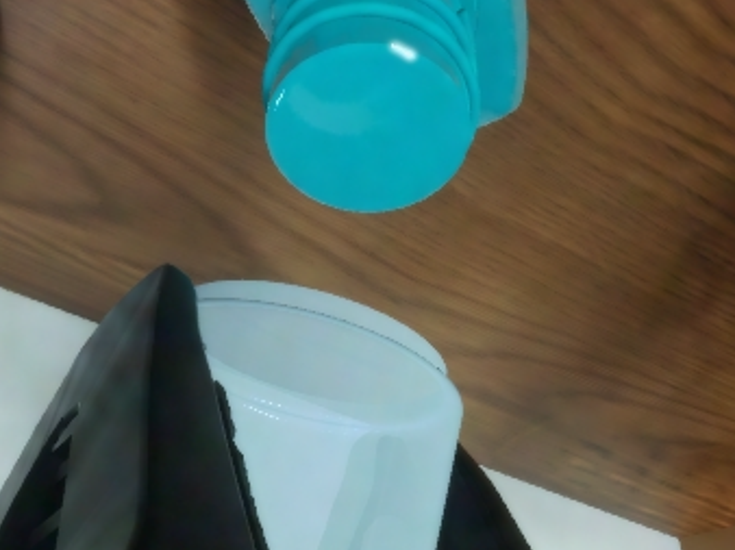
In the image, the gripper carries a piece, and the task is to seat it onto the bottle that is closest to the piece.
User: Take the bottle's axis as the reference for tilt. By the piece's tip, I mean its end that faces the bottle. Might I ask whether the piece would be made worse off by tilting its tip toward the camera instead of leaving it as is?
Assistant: Yes
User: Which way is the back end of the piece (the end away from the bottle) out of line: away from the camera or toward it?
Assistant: Away from the camera
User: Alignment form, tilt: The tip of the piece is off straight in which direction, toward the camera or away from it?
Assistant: The tip is off straight by 12° toward the camera.
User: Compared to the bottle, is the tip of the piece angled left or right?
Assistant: Right.
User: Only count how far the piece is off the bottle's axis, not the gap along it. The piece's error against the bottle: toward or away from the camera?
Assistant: Away
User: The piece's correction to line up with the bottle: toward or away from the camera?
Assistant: Toward
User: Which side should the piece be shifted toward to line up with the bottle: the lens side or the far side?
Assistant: the lens side
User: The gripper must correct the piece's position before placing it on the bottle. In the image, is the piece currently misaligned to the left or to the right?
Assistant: To the left
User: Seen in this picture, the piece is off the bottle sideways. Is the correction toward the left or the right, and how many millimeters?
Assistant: Toward the right, 4.8 mm
